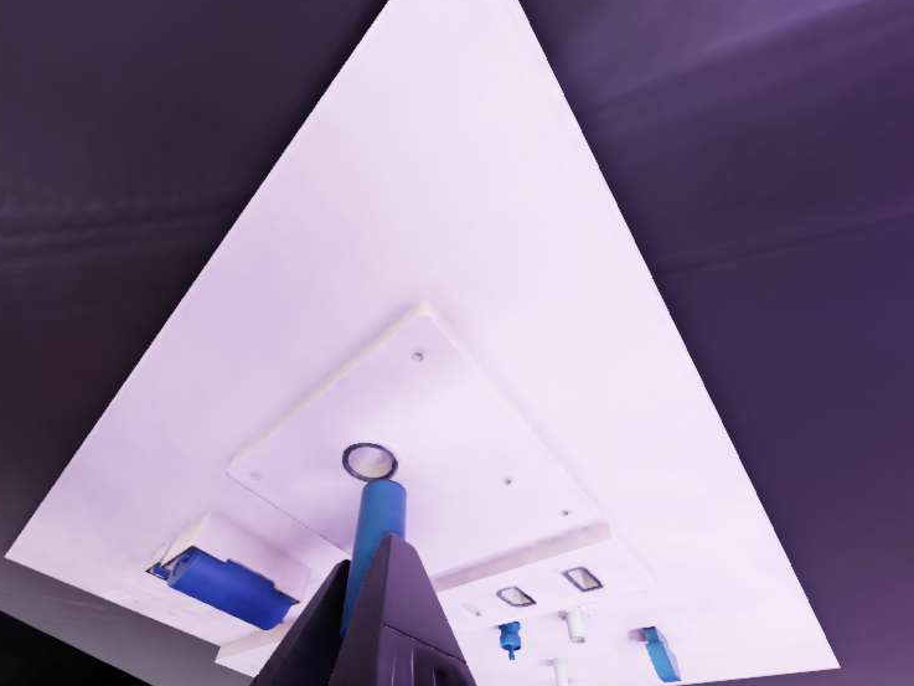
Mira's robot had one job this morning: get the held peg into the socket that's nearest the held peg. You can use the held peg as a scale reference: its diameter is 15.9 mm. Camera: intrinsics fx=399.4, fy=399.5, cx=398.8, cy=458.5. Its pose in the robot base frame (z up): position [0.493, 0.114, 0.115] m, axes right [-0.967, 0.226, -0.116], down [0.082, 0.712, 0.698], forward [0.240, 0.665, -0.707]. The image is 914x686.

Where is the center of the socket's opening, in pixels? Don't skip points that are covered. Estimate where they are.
(369, 463)
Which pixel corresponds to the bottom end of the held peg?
(384, 494)
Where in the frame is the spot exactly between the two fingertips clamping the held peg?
(377, 550)
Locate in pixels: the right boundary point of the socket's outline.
(391, 468)
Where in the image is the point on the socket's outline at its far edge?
(367, 478)
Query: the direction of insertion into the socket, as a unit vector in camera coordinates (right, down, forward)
[0.12, -0.70, 0.71]
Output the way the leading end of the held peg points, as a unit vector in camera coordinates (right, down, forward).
[0.04, -0.66, 0.75]
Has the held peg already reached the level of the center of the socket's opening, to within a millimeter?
No
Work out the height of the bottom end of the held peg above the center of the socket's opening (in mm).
17.0
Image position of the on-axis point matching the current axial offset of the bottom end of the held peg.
(361, 497)
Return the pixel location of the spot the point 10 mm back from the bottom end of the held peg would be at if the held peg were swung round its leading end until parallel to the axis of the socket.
(380, 517)
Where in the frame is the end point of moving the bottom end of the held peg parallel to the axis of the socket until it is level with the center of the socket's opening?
(390, 459)
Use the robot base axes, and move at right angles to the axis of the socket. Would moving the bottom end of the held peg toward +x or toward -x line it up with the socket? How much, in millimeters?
8.6 mm +x
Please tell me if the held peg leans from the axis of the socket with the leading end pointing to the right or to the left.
Left
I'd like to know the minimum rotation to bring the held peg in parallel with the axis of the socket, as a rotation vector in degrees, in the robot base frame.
[-2, 5, 0]
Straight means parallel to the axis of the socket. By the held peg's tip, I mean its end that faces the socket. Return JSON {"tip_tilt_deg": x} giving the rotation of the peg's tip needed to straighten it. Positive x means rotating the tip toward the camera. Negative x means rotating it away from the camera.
{"tip_tilt_deg": 4}
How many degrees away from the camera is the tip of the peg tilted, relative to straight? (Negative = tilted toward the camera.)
4°
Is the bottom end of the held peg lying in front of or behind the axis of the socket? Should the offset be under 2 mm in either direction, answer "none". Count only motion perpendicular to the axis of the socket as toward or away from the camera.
In front
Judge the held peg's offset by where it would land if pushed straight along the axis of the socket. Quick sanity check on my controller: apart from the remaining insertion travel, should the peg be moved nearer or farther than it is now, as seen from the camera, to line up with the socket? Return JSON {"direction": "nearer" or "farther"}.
{"direction": "farther"}
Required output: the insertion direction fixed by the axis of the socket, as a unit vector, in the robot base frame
[0.00, 0.00, -1.00]
